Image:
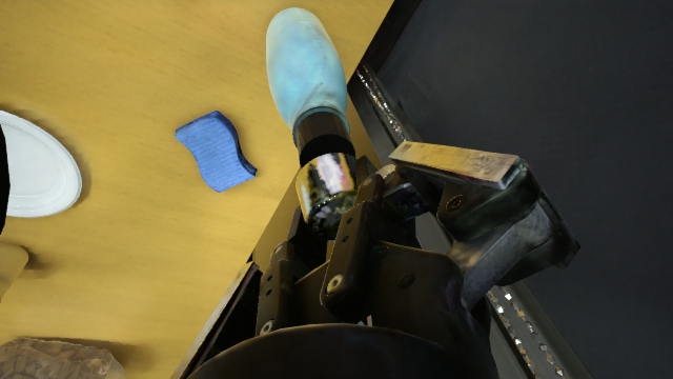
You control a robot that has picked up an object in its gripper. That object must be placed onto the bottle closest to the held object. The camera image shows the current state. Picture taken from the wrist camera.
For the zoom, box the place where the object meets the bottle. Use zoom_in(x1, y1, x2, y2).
zoom_in(260, 130, 400, 270)
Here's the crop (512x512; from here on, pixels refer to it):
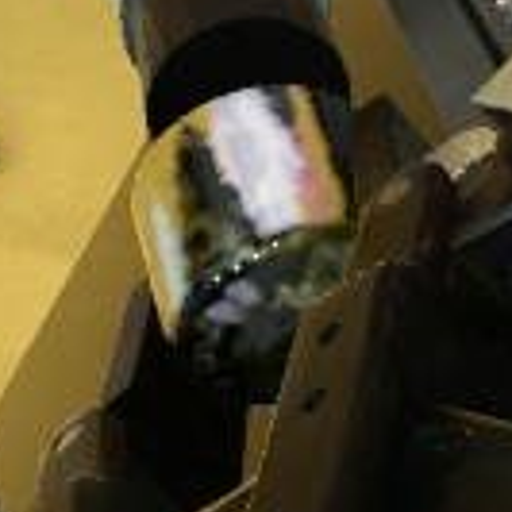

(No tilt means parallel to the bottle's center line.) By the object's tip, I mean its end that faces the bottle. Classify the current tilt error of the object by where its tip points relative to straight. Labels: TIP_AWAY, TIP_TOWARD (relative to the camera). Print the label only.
TIP_TOWARD

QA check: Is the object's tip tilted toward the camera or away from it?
The tip is tilted 8° toward the camera.

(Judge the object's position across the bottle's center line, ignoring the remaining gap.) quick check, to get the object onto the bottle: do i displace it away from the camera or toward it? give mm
toward the camera, 3.9 mm

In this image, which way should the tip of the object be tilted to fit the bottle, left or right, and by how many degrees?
Right, 4 degrees

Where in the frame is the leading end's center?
(256, 182)

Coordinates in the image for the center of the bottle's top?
(249, 108)

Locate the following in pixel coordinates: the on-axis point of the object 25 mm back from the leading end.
(300, 305)

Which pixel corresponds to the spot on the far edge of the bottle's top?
(269, 188)

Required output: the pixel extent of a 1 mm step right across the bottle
6.2

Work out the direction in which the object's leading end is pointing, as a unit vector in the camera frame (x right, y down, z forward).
[-0.26, -0.71, 0.66]

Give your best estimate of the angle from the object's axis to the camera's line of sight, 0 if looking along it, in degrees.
47 degrees

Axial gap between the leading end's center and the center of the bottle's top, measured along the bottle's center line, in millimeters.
14.1 mm

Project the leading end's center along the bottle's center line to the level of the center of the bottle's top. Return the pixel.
(243, 130)
